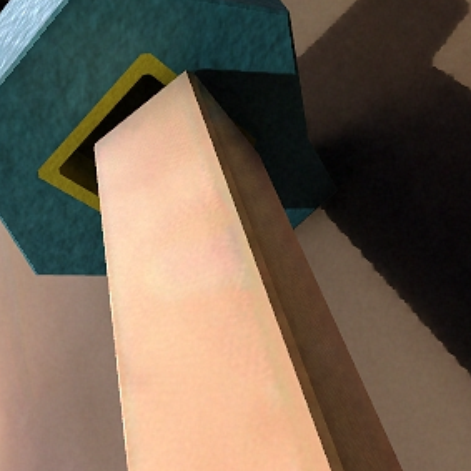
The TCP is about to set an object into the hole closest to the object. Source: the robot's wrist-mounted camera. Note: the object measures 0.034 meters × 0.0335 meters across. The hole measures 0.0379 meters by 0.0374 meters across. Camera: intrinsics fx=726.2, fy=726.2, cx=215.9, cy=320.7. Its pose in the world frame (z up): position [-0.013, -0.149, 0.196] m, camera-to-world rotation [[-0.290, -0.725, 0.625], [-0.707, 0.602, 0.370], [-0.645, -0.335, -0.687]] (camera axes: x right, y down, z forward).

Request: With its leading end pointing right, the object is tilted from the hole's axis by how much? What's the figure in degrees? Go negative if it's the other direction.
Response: 4

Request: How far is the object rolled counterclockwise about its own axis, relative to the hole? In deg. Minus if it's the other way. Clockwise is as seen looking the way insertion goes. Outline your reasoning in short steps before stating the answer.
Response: Across its leading end, its midline runs from (132, 186) to (226, 113)
Matched to the hole, that would run from (138, 191) to (220, 107)
So it's rolled about 9° clockwise
Answer: -9

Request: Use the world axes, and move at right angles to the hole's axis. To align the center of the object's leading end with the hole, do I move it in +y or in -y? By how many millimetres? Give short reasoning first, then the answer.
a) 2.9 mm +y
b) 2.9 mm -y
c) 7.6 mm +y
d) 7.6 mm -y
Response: Move right ≈ -7.9 mm, along [0.00, -0.89, -0.45]
Move away from the camera ≈ 1.3 mm, along [0.00, 0.45, -0.89]
y: -7.9 × -0.89 + 1.3 × 0.45 = 7.6 mm
Answer: c

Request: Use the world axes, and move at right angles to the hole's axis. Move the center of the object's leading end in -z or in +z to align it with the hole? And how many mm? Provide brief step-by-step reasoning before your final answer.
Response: Move right ≈ -7.9 mm, along [0.00, -0.89, -0.45]
Move away from the camera ≈ 1.3 mm, along [0.00, 0.45, -0.89]
z: -7.9 × -0.45 + 1.3 × -0.89 = 2.4 mm
Answer: 2.4 mm +z

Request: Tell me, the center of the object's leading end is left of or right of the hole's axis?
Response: Right

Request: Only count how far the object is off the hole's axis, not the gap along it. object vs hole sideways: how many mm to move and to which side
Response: 7.9 mm, left

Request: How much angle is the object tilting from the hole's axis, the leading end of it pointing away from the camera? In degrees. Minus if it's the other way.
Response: 10

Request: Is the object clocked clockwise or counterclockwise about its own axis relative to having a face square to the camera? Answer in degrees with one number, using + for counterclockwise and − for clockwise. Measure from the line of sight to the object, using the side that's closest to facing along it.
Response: 24

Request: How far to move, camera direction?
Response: 1.3 mm away from the camera.

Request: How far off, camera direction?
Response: 1.3 mm too close to the camera.

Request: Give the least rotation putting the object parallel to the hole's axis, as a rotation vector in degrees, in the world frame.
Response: [0, -10, 0]
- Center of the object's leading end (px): (178, 150)
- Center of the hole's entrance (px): (150, 157)
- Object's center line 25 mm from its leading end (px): (191, 198)
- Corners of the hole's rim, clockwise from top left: (146, 70), (240, 144), (154, 229), (55, 171)
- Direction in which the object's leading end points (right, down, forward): [-0.17, -0.65, 0.74]
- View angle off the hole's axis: 38 degrees
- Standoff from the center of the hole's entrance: 3.7 mm
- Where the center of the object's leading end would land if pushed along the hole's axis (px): (175, 143)
